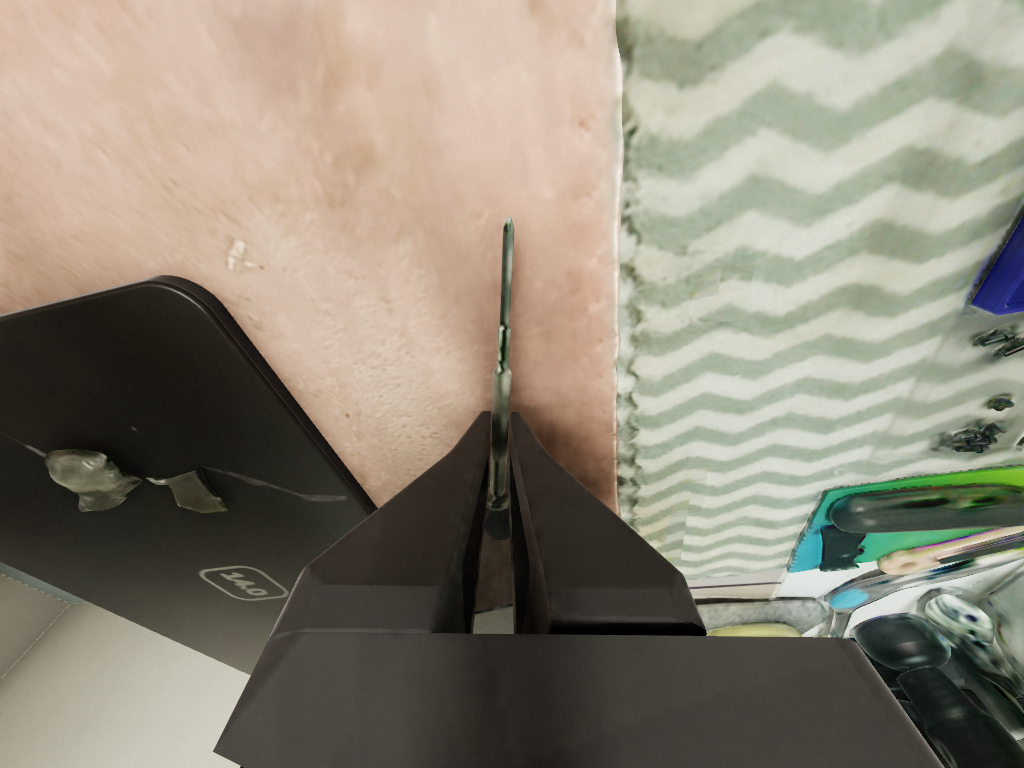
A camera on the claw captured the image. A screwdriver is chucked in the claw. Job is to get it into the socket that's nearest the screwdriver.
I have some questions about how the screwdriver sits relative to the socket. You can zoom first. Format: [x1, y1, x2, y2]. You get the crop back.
[440, 420, 610, 590]
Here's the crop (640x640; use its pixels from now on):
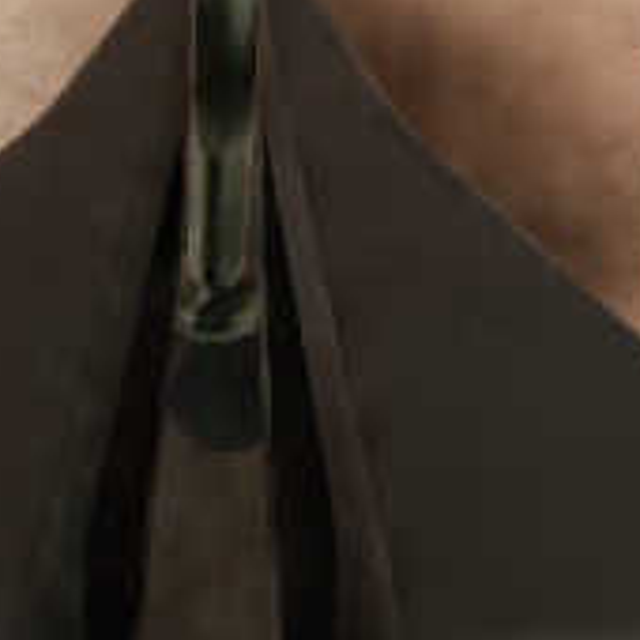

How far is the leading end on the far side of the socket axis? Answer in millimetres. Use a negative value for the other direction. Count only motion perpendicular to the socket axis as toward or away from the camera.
+8

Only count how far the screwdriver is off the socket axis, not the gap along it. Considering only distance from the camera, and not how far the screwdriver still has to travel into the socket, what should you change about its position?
Move it closer to the camera

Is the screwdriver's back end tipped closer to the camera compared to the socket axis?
No

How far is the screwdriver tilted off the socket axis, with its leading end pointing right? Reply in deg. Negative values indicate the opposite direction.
-9

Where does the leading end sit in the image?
(214, 308)

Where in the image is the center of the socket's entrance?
(232, 391)

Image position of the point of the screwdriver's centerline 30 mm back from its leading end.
(224, 90)

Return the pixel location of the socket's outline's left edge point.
(169, 406)

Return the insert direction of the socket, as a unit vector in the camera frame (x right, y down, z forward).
[0.10, 0.80, 0.59]

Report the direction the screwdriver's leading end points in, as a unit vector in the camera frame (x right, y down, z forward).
[-0.05, 0.86, 0.52]

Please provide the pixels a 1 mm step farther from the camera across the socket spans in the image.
8.9

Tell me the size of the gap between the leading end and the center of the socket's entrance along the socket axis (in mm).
2 mm

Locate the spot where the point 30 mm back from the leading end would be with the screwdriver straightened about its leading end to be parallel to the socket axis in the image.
(175, 112)

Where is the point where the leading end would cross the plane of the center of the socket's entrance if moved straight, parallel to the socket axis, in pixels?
(217, 321)

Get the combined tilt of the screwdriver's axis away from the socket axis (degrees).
10 deg
